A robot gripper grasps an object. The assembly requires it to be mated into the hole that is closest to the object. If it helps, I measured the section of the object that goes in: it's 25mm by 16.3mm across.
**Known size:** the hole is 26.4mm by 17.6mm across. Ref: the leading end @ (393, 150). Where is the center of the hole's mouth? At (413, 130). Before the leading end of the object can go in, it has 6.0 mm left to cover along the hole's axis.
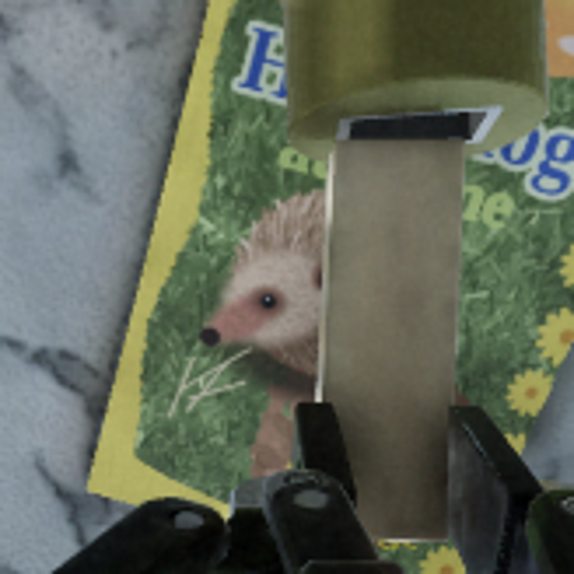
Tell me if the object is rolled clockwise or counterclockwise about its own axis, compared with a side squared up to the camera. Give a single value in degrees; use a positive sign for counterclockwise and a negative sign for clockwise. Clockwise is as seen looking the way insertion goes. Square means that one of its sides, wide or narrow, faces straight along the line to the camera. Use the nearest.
-9

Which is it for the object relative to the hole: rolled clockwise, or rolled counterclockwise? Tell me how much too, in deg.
3° clockwise

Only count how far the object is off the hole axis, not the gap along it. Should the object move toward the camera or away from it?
away

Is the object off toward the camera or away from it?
toward
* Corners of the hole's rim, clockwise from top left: (351, 119), (489, 110), (471, 140), (346, 148)
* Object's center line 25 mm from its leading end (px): (391, 275)
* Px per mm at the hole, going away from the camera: 1.6
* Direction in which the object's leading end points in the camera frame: [0.03, -1.00, 0.05]
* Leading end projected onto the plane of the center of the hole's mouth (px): (392, 121)
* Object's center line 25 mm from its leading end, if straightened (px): (398, 275)
